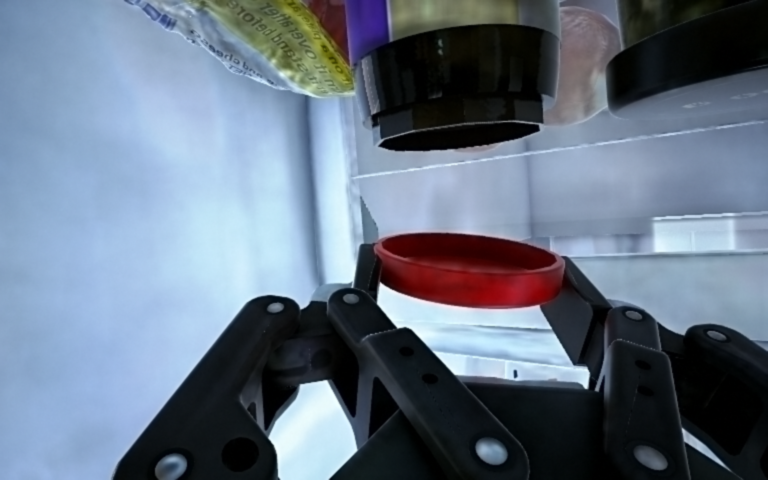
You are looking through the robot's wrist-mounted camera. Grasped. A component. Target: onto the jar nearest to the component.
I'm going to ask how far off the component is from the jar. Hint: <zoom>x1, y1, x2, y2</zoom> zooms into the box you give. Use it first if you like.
<zoom>290, 0, 650, 360</zoom>
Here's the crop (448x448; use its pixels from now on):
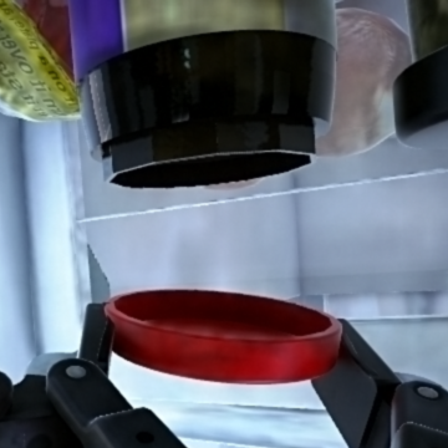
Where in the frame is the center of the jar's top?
(208, 172)
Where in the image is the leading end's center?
(219, 309)
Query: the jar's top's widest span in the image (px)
212 px
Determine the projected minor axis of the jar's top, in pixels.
31 px
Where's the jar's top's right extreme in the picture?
(318, 161)
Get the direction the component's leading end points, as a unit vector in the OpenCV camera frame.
[0.05, -0.98, -0.19]
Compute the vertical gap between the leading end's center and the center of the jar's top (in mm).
38 mm
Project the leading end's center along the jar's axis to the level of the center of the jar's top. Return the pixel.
(209, 172)
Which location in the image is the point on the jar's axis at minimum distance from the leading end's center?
(218, 309)
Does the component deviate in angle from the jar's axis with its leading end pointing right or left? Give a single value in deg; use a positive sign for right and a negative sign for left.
+9
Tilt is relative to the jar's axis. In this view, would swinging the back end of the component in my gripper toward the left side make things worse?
Yes
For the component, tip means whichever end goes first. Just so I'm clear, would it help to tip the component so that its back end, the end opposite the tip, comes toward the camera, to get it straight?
Yes
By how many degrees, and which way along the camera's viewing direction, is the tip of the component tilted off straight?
6° toward the camera
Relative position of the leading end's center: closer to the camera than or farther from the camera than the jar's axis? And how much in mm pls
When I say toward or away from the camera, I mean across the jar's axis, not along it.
Can't tell exactly from this view: somewhere between 7 mm closer and 3 mm farther. A closer look or another angle would help.
